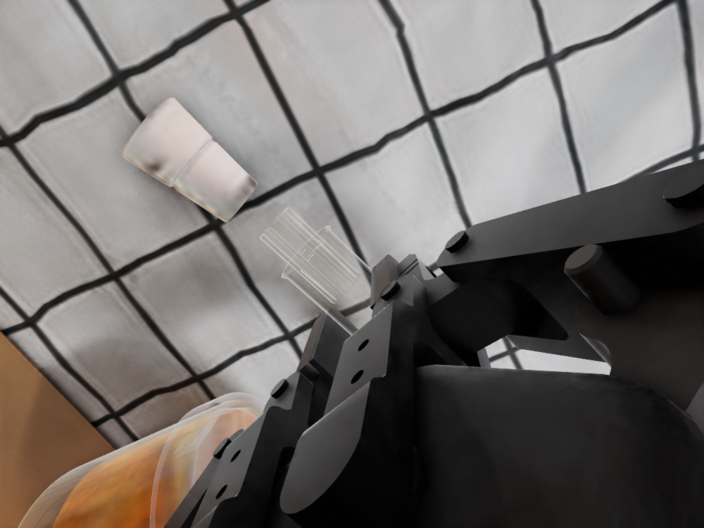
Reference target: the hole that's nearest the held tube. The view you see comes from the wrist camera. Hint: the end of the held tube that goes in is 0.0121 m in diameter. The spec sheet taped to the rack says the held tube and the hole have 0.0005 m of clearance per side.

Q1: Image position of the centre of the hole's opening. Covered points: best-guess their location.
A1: (242, 203)
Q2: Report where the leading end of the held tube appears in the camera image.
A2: (273, 222)
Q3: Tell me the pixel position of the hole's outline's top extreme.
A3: (256, 186)
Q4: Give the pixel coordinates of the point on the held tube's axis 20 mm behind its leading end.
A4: (323, 267)
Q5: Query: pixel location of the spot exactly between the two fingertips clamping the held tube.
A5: (374, 316)
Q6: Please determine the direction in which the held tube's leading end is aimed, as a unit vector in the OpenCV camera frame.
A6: [-0.71, -0.66, -0.23]
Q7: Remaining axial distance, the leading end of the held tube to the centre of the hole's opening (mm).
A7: 10 mm
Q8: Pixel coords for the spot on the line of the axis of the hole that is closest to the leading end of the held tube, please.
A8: (269, 225)
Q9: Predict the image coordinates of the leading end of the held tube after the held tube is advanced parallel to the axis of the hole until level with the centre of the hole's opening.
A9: (246, 199)
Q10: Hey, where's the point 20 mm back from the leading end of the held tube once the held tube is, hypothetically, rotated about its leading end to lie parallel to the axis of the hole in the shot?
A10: (325, 264)
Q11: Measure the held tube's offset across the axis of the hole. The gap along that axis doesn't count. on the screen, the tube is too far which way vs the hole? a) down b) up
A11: b
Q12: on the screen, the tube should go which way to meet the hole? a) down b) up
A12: a
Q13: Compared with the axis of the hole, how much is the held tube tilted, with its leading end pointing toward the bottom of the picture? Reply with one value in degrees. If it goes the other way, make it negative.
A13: -3.3
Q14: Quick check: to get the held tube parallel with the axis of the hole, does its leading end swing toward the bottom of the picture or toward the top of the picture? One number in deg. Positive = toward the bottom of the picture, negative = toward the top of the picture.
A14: +3.3
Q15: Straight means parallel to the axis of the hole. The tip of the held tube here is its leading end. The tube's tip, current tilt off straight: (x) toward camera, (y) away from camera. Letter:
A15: y
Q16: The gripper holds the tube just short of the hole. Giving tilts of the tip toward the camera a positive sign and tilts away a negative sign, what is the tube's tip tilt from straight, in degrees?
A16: -4.0°
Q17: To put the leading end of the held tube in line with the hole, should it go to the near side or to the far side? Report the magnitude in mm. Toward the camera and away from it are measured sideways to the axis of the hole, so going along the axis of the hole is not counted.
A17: Hard to tell from this view: somewhere between 6 mm to the near side and 18 mm to the far side. I'd look again from closer, or from another side.
